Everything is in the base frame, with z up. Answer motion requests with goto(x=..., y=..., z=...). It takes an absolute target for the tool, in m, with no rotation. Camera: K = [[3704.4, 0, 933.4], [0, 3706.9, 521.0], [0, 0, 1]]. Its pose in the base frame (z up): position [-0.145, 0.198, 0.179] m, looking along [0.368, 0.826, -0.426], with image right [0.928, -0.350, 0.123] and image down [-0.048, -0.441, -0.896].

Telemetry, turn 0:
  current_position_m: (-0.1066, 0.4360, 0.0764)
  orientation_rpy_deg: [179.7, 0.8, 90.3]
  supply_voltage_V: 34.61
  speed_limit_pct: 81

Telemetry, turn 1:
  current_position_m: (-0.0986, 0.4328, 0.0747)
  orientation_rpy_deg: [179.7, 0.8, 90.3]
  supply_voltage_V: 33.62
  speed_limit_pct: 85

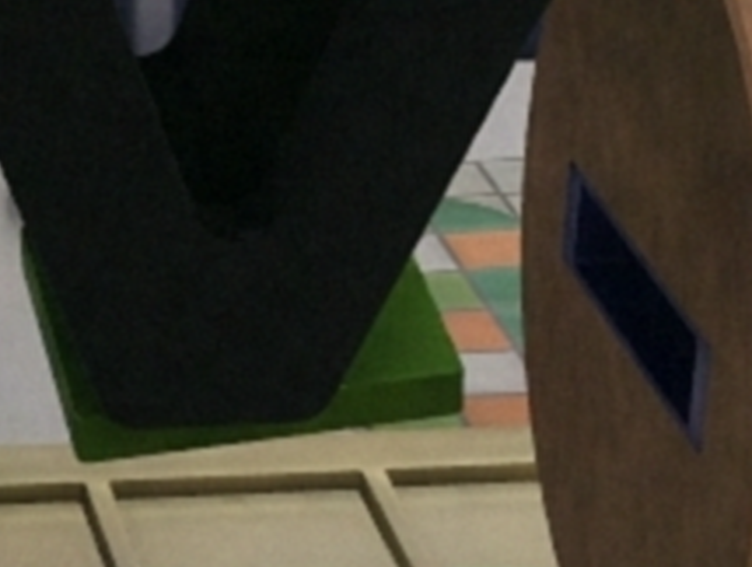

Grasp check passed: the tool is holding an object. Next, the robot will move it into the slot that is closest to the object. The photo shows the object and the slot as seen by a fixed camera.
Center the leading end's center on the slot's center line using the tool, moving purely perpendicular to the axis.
goto(x=-0.0986, y=0.4299, z=0.0751)
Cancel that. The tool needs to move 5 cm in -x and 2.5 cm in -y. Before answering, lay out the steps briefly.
Now at (-0.0986, 0.4328, 0.0747)
Move by (-0.0500, -0.0250, 0.0000)
x: -0.0986 - 0.0500 = -0.1486
y: 0.4328 - 0.0250 = 0.4078
z: 0.0747 + 0.0000 = 0.0747
So: goto(x=-0.1486, y=0.4078, z=0.0747)
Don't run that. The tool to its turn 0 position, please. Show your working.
Now at (-0.0986, 0.4328, 0.0747)
Move by (-0.0080, 0.0032, 0.0017)
x: -0.0986 - 0.0080 = -0.1066
y: 0.4328 + 0.0032 = 0.4360
z: 0.0747 + 0.0017 = 0.0764
So: goto(x=-0.1066, y=0.4360, z=0.0764)
